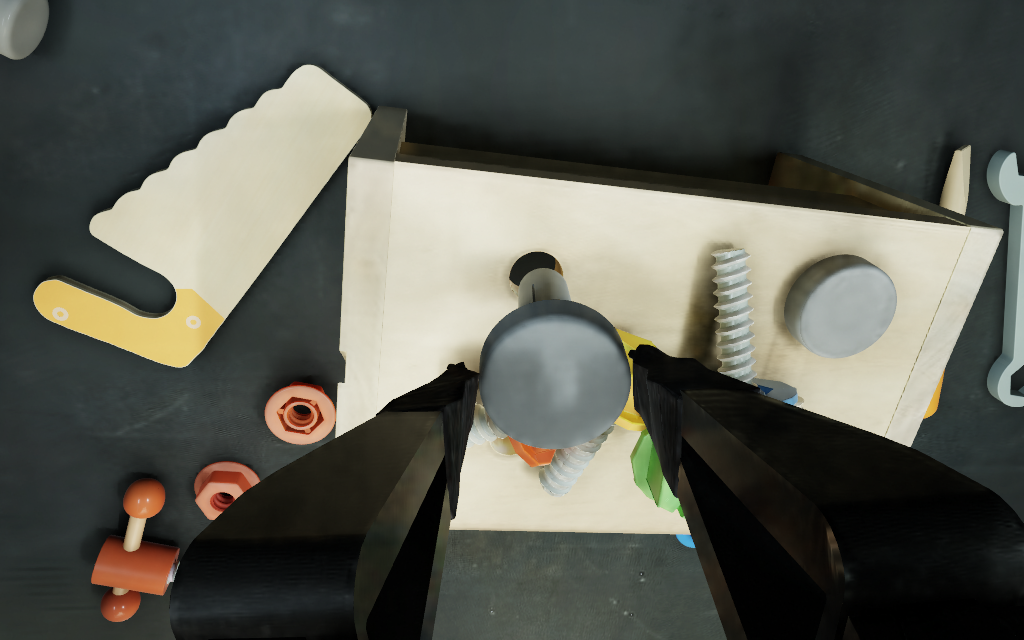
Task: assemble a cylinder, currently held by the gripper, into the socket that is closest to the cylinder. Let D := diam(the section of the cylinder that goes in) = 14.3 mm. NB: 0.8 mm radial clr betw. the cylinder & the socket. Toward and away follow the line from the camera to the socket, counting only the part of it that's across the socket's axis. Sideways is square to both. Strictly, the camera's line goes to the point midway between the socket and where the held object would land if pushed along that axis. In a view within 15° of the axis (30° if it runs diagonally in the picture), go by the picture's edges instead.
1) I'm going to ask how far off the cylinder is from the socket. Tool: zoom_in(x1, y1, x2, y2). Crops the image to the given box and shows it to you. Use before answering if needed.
zoom_in(470, 220, 640, 390)
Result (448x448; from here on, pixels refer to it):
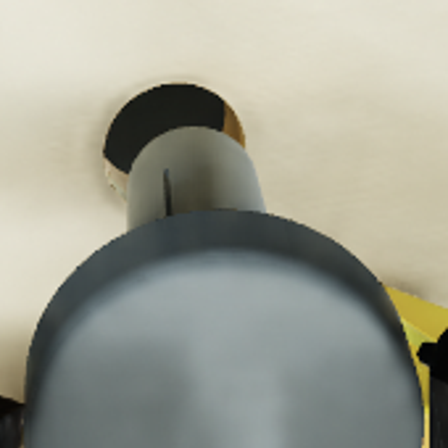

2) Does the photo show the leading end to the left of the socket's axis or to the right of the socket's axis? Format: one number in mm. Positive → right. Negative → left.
0.1

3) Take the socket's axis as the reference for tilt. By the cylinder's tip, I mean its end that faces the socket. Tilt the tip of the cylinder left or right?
Left

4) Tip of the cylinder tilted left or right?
Right

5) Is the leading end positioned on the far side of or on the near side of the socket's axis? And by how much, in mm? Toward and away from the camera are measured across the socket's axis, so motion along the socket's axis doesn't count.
0.1 mm to the near side

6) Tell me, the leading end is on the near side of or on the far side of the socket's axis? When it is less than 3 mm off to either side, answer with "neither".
neither

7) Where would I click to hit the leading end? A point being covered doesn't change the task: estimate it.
x=192, y=186

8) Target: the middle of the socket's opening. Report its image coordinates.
x=174, y=151

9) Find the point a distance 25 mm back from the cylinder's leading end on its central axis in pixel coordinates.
x=205, y=285

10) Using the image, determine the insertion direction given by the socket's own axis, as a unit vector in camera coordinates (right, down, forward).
[-0.13, -0.41, 0.90]

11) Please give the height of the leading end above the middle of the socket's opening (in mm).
11.3

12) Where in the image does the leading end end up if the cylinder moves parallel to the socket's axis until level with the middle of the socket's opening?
x=175, y=150
